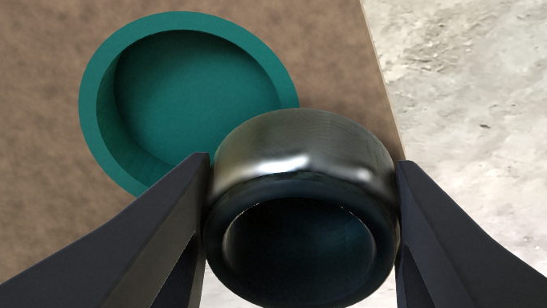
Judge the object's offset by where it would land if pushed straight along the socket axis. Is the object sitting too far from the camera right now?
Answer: Yes
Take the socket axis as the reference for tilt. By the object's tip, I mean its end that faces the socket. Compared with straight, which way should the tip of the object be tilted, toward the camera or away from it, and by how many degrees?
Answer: Away from the camera, 10°
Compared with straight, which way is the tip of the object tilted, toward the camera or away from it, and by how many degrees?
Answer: Toward the camera, 10°
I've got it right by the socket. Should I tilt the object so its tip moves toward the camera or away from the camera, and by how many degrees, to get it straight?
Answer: Tip away from the camera, 10°
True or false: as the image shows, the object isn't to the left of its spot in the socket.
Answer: True
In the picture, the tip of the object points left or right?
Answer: left
